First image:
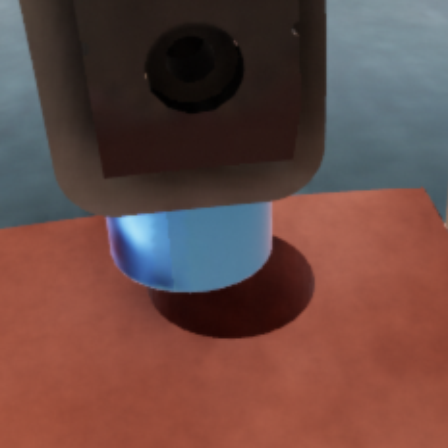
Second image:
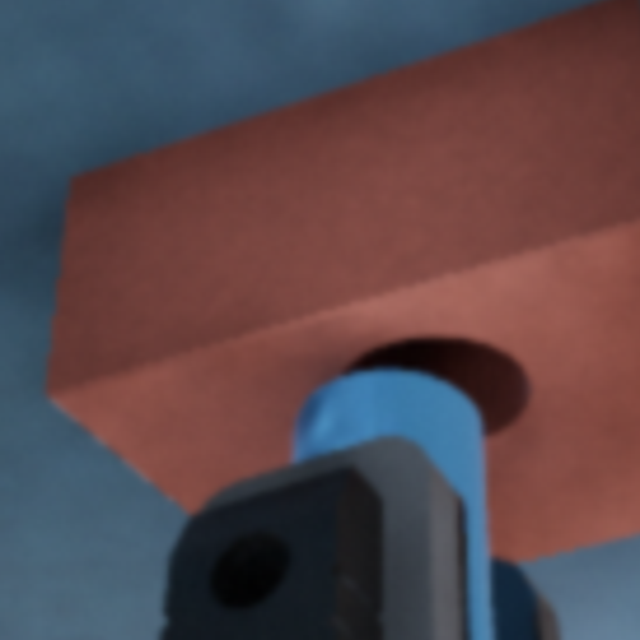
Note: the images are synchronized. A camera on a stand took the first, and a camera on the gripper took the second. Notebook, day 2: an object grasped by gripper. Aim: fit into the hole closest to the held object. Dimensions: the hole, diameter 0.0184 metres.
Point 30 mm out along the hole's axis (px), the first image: (212, 17)
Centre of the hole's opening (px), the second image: (433, 395)

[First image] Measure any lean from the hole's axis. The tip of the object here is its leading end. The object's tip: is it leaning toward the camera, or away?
toward

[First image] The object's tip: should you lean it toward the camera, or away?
away
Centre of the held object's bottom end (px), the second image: (389, 427)
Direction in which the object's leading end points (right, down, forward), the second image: [-0.07, -0.80, 0.60]
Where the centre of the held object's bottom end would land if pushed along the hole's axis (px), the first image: (193, 272)
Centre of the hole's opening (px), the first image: (230, 278)
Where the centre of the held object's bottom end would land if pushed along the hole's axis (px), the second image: (388, 396)

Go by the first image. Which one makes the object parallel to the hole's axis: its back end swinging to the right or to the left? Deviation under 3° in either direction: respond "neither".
neither

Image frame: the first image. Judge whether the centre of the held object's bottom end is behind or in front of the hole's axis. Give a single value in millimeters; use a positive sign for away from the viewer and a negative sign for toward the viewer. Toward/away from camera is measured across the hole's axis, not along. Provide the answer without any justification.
1.4

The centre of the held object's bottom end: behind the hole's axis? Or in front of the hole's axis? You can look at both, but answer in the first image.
Behind
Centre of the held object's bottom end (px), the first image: (191, 247)
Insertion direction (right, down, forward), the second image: [-0.09, -0.85, 0.52]
